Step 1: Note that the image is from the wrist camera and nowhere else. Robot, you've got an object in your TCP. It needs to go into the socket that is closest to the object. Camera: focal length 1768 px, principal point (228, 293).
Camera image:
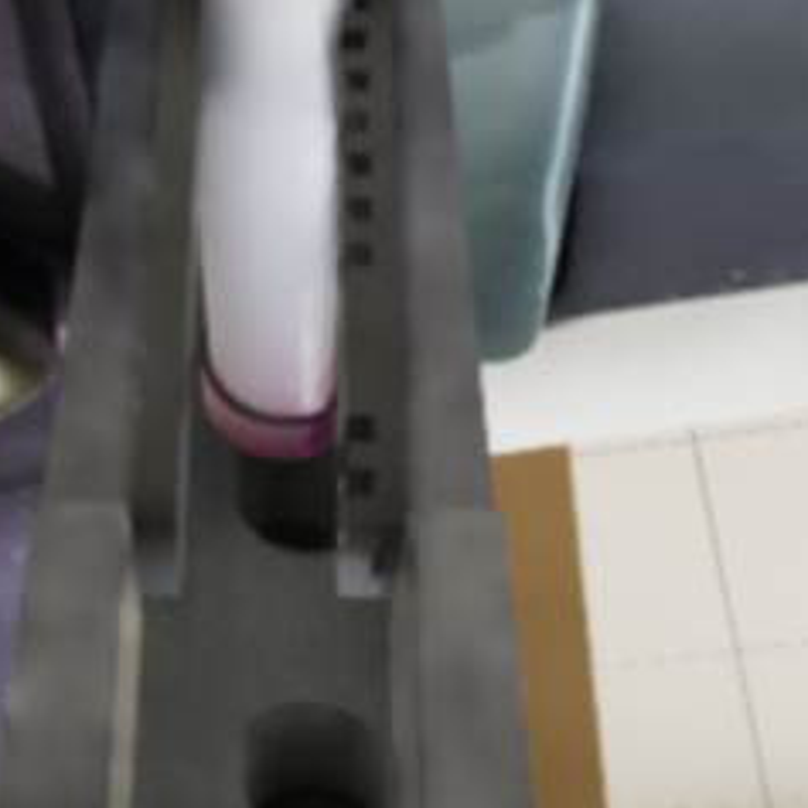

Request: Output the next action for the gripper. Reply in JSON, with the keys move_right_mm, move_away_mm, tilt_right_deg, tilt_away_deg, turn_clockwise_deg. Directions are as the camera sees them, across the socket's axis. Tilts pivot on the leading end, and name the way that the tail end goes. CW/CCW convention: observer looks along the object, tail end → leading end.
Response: {"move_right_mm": 2.2, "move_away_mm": -1.8, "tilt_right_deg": -4, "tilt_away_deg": -1, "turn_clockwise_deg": 0}
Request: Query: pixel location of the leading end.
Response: (271, 402)
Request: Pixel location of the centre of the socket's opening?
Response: (297, 486)
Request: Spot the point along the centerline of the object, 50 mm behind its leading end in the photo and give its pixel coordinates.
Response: (284, 54)
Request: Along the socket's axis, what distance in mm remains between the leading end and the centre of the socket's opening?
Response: 14 mm
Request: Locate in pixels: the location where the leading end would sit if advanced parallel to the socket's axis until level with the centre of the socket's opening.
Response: (277, 474)
